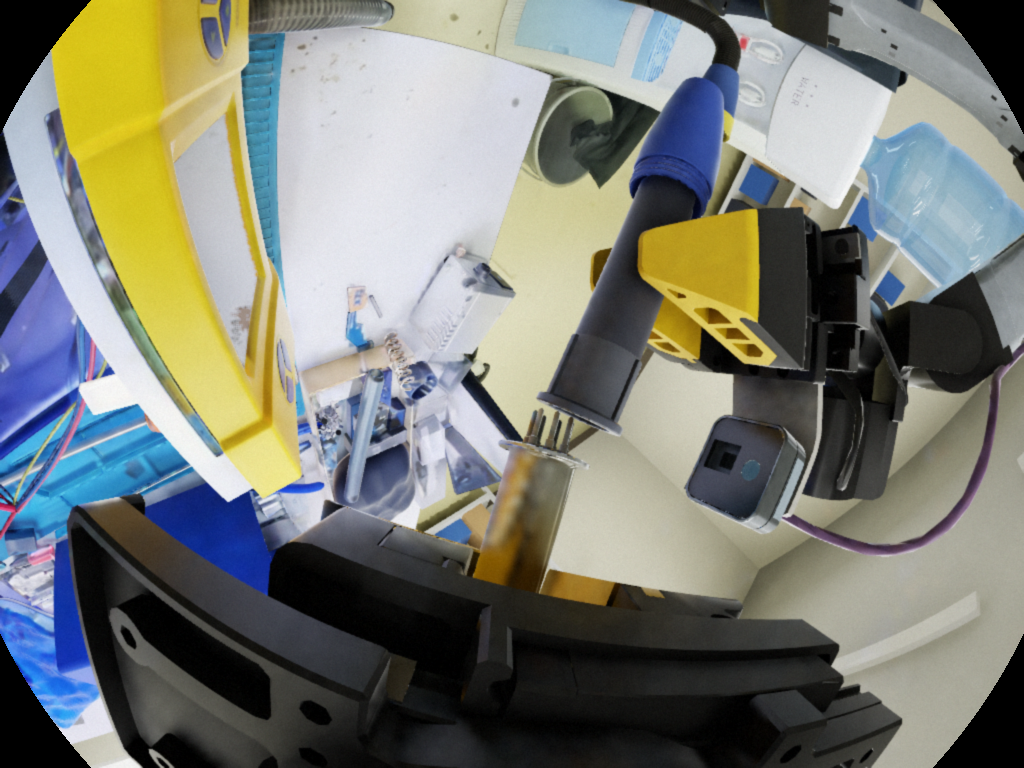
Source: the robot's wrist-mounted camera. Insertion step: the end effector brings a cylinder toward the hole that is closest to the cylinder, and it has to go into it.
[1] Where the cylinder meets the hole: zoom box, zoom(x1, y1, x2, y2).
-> zoom(480, 360, 690, 570)
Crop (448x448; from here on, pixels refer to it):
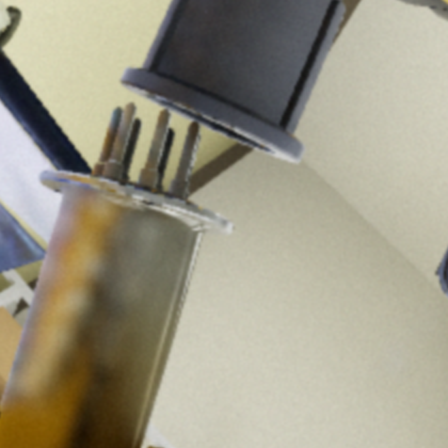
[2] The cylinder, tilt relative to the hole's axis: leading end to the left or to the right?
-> Left
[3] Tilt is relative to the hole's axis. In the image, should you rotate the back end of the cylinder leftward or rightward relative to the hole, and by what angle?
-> Leftward, 9.7°
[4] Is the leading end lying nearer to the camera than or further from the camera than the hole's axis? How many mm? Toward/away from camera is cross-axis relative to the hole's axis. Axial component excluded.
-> Hard to tell from this view: somewhere between 8.0 mm nearer and 15.0 mm further. I'd look again from closer, or from another side.
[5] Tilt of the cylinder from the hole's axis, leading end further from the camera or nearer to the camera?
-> Further
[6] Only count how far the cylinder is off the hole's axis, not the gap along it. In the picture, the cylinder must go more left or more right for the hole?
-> More right
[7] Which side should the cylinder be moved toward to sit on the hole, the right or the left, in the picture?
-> right
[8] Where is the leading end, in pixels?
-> [160, 117]
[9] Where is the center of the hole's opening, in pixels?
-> [209, 123]
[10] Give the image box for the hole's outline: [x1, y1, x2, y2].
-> [145, 94, 272, 152]
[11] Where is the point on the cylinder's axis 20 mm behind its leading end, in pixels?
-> [123, 249]
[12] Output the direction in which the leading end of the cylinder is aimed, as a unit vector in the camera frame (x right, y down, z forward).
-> [0.28, -0.93, 0.25]
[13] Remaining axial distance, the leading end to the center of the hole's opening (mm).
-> 2.4 mm
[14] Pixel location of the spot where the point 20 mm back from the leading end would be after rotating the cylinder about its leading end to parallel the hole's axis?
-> [102, 240]
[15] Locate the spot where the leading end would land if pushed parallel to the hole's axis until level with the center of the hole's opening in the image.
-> [166, 102]
